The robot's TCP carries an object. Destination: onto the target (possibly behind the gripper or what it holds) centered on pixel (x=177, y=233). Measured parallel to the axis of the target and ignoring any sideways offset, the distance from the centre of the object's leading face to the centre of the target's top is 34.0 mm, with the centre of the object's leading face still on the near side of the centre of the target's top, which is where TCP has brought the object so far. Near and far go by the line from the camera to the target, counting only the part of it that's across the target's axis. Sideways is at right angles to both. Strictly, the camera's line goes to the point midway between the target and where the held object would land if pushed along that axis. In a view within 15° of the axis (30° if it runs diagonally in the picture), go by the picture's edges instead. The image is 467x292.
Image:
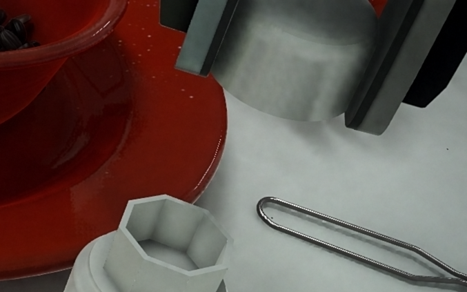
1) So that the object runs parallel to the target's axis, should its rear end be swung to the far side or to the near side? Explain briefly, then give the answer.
Lower end at (280, 69)
10 mm back along its center line: (298, 28)
If it were straight, that would be at (300, 26)
The difference has a component of 2.6 px to the near side
At about 2.06 px/mm, that's 2.6 / 2.06 = 1.3 mm
Its rear end leans asin(1.3 / 10) = 7° that way, so its lower end points to the far side
So: Far side

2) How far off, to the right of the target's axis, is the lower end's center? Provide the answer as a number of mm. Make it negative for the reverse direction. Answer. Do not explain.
5.3

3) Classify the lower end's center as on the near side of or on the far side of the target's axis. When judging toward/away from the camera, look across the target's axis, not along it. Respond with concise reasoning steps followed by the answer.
Lower end at (280, 69), target at (177, 233)
Gap along the axis ≈ 34.0 mm
Pushed straight on, it lands at (220, 196)
Its miss has a component of 51.1 px to the far side
Scale that way ≈ 2.58 px/mm
Offset = 51.1 / 2.58 = 19.8 mm
So: Far side
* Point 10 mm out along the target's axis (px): (193, 197)
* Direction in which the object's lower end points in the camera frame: [-0.16, 0.64, 0.75]
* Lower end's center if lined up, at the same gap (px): (235, 101)
